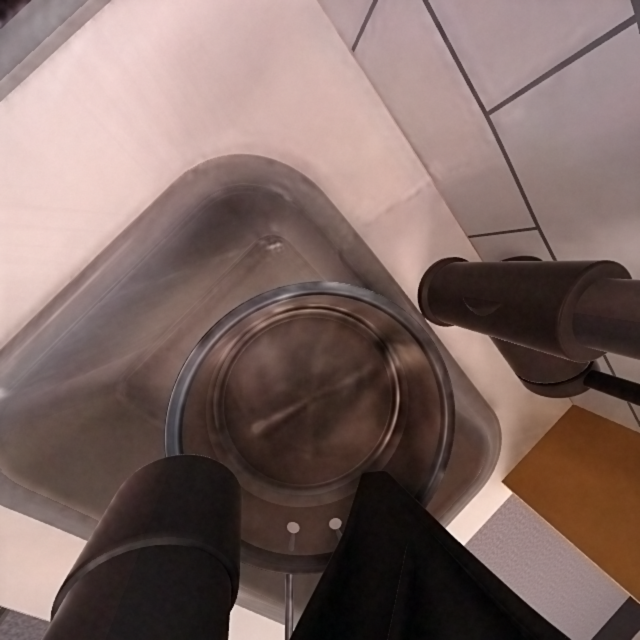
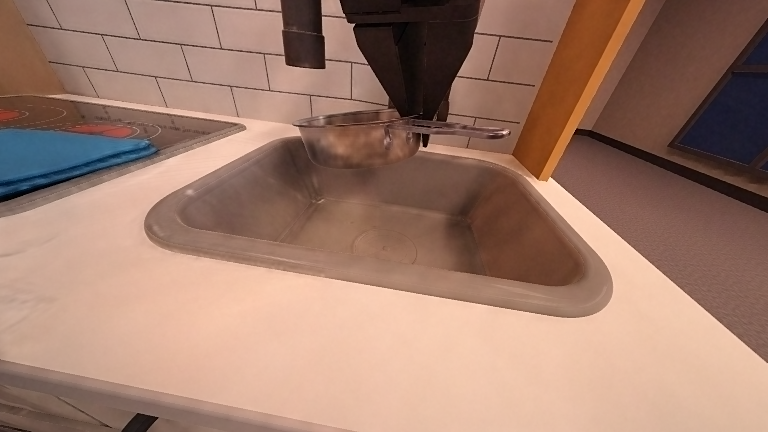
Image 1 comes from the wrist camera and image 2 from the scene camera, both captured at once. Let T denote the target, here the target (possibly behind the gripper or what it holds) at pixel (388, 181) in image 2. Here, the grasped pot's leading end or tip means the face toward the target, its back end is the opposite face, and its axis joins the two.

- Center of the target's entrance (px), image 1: [305, 449]
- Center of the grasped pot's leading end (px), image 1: [311, 400]
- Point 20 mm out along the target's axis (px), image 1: [314, 479]
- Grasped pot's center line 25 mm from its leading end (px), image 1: [321, 423]
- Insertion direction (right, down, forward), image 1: [-0.25, -0.20, 0.95]
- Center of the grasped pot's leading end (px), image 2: [365, 154]
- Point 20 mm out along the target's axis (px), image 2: [391, 155]
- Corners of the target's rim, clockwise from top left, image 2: [137, 219], [293, 134], [506, 163], [624, 299]
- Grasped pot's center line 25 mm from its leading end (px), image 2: [361, 121]
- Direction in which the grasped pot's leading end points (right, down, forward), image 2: [0.08, 0.88, 0.47]
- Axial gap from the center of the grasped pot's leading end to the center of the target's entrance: 9.9 mm
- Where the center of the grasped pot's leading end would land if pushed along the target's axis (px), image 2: [364, 166]
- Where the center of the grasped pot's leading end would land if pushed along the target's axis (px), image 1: [307, 390]

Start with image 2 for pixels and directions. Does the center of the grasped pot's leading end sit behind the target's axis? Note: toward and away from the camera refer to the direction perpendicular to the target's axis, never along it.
Yes

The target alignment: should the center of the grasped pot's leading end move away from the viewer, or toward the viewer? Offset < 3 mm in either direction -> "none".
Toward

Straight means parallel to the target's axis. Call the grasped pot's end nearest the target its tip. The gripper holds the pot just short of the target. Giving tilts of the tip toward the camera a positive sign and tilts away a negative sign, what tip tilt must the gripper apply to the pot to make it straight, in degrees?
-5°

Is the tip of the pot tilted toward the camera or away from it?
toward

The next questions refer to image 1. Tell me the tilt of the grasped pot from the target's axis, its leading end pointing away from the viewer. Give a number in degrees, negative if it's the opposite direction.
11
